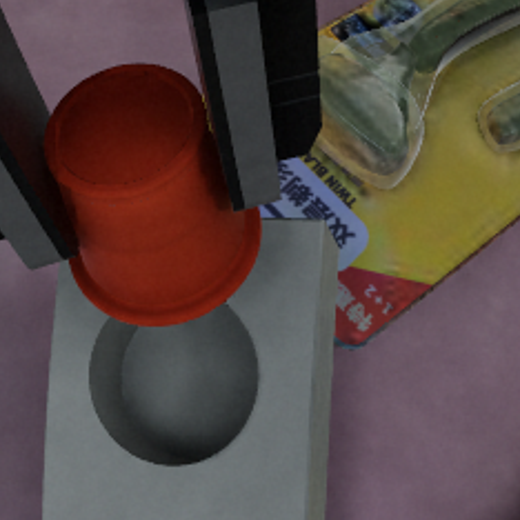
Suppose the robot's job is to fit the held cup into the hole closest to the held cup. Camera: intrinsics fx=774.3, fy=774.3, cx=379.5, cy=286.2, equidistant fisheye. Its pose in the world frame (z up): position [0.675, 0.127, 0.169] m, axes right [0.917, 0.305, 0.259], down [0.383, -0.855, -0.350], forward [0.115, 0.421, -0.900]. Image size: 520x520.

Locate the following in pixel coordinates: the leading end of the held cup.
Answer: (164, 237)

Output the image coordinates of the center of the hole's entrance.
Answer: (170, 375)

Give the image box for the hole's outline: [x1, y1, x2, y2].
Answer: [88, 285, 259, 466]

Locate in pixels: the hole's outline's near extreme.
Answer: (253, 407)

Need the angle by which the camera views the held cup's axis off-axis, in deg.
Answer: 32°

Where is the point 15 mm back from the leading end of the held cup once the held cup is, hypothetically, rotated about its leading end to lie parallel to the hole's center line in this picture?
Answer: (130, 214)

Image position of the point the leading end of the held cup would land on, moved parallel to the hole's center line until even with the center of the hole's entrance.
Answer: (210, 268)

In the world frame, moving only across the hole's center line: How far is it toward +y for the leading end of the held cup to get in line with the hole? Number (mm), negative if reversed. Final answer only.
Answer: -21

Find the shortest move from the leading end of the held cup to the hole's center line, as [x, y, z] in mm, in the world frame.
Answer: [0.8, -20.7, -6.5]

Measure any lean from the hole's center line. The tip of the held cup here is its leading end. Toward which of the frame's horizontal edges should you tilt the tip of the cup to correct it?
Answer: Toward the top edge

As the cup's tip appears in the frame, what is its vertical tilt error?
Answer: Tip tilted down

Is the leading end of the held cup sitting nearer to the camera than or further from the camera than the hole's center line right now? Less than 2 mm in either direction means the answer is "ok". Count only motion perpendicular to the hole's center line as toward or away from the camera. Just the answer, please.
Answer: ok

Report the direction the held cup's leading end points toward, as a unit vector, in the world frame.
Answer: [0.22, -0.01, -0.97]
